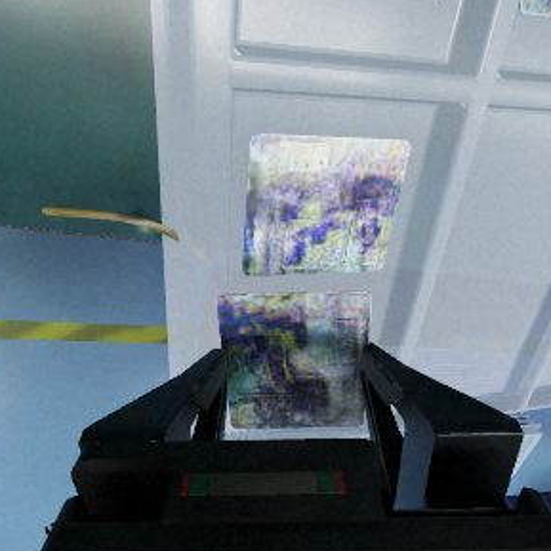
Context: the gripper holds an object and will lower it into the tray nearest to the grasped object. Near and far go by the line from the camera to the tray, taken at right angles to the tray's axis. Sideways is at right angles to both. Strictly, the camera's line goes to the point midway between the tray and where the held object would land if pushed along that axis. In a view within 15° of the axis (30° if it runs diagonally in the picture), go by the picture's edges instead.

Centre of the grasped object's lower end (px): (295, 365)
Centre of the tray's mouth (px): (325, 309)
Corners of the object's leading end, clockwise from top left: (215, 294), (371, 290), (363, 425), (231, 427)
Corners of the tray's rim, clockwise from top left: (230, 85), (471, 101), (377, 433), (220, 459)
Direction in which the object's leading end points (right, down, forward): [0.02, -0.47, 0.88]
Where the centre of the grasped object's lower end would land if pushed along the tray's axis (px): (283, 339)
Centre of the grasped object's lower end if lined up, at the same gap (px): (340, 332)
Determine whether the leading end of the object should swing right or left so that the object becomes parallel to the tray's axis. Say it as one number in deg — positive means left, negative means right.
13
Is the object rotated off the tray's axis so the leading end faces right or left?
Right
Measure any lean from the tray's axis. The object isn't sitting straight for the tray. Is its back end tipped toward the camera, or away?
Toward
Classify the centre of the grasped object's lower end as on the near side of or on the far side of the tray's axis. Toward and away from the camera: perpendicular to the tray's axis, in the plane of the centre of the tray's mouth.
Far side
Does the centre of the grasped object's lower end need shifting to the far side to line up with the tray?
No
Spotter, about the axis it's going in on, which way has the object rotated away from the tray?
Counterclockwise
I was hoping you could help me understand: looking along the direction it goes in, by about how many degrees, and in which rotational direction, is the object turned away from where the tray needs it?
7° counterclockwise
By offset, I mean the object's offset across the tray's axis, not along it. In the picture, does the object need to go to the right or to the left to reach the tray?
It needs to go to the right.
